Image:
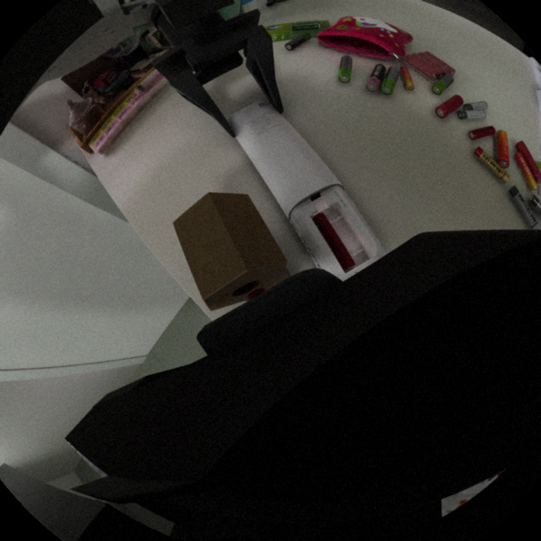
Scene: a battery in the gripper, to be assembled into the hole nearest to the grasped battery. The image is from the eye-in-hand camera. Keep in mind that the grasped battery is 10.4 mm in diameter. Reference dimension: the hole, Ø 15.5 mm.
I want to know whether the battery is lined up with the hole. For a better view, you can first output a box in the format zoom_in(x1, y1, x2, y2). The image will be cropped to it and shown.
zoom_in(200, 240, 300, 340)
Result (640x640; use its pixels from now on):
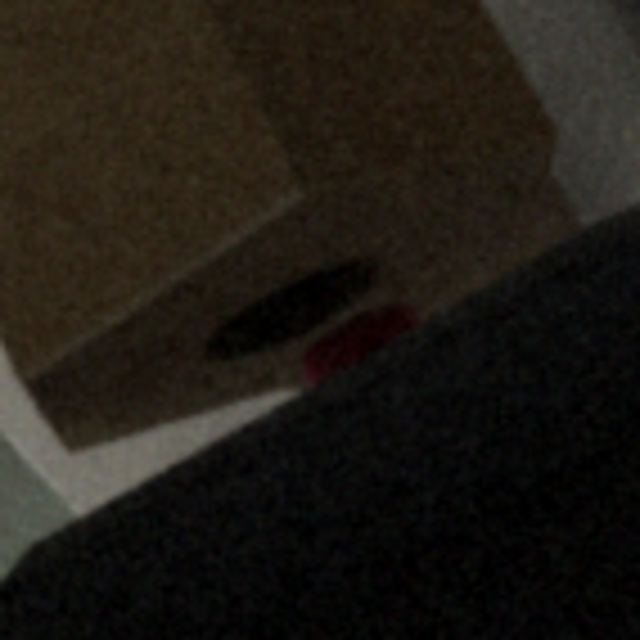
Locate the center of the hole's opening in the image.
[296, 310]
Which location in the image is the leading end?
[355, 332]
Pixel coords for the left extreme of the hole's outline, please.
[206, 356]
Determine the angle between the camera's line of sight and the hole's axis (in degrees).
75
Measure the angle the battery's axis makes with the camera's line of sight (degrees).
73
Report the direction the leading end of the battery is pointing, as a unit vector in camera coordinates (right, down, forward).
[-0.46, -0.82, 0.34]
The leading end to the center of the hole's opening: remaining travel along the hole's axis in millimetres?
3 mm
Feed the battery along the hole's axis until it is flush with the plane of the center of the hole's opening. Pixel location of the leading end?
[336, 296]
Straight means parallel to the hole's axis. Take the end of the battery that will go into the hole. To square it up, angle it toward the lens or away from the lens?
Toward the lens
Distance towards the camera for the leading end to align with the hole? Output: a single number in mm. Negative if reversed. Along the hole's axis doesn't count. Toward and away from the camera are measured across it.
2
